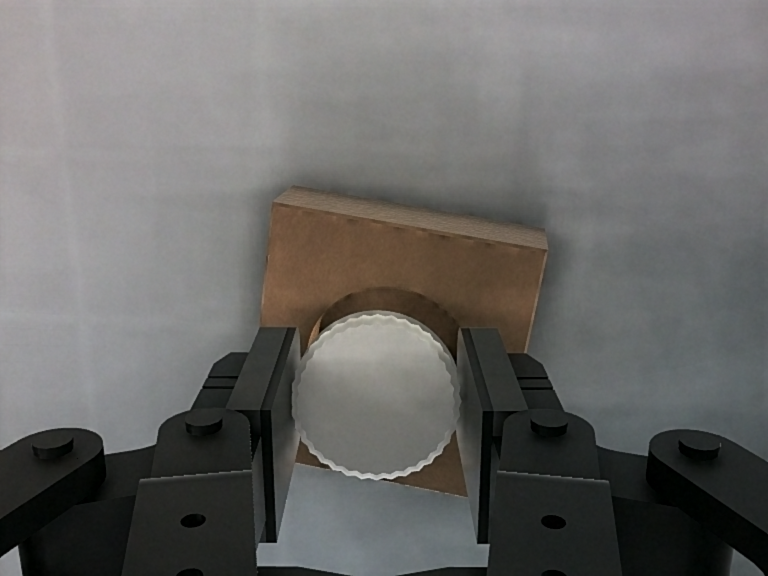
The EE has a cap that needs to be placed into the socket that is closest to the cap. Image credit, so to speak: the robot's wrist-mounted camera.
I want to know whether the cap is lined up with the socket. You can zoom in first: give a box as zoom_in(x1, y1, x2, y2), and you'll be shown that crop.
zoom_in(260, 180, 590, 510)
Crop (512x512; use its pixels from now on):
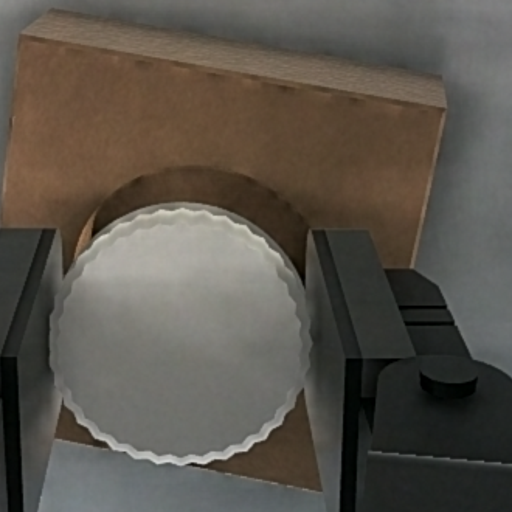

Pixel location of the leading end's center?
(183, 329)

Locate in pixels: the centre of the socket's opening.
(200, 289)

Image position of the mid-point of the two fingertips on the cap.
(183, 326)

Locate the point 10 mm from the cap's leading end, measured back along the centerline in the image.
(182, 337)

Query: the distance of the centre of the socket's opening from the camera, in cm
17.7 cm

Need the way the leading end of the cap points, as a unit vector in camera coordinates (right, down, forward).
[0.01, 0.02, 1.00]

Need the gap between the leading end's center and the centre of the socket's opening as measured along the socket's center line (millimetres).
12.2

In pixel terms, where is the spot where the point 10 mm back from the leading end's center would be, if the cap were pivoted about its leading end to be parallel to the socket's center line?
(171, 364)

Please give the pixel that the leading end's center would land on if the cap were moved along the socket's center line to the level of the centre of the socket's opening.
(197, 291)

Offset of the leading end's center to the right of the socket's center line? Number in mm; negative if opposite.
-0.4

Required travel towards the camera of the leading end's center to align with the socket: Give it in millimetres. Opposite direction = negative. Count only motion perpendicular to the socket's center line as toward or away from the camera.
+0.4

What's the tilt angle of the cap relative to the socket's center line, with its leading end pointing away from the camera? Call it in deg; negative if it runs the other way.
+20.2

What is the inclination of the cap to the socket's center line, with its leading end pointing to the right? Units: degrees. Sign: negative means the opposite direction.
-1.2

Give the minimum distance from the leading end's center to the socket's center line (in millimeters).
0.5
